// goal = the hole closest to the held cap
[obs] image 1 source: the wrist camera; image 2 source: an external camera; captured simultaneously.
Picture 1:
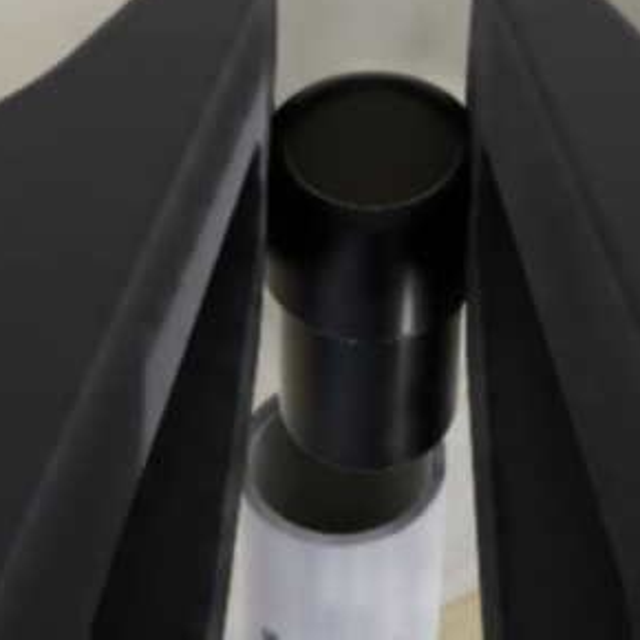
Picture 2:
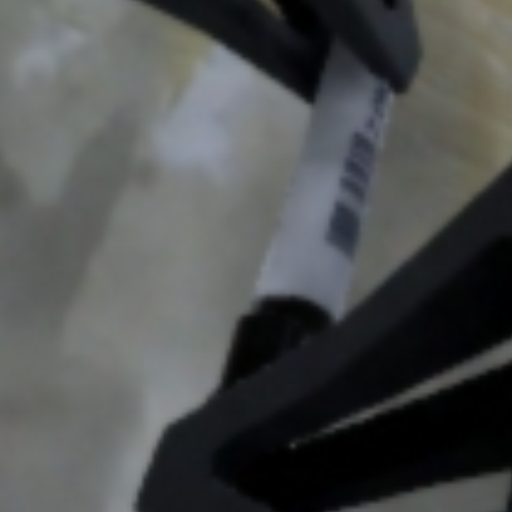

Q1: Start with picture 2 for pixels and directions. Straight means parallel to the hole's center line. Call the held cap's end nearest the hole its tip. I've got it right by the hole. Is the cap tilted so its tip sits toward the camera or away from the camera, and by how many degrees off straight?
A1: Tip away from the camera, 2°

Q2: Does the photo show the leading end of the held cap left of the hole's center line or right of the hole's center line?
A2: Left

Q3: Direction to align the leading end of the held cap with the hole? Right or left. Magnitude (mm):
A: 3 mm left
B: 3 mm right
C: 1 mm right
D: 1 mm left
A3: B

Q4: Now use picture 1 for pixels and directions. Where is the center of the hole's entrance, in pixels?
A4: [341, 455]

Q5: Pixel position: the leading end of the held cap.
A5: [368, 400]

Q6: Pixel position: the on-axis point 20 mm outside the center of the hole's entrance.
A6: [344, 235]

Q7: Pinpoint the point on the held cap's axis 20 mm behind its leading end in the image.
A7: [372, 188]

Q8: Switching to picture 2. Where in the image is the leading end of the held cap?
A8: [273, 330]

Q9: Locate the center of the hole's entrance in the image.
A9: [293, 318]

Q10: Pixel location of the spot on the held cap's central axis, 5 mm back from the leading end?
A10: [266, 357]

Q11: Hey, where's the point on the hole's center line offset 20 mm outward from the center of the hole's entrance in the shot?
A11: [260, 431]

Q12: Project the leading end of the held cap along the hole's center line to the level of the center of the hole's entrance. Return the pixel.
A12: [278, 314]

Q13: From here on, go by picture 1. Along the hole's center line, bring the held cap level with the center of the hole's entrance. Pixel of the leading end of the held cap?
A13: [367, 432]
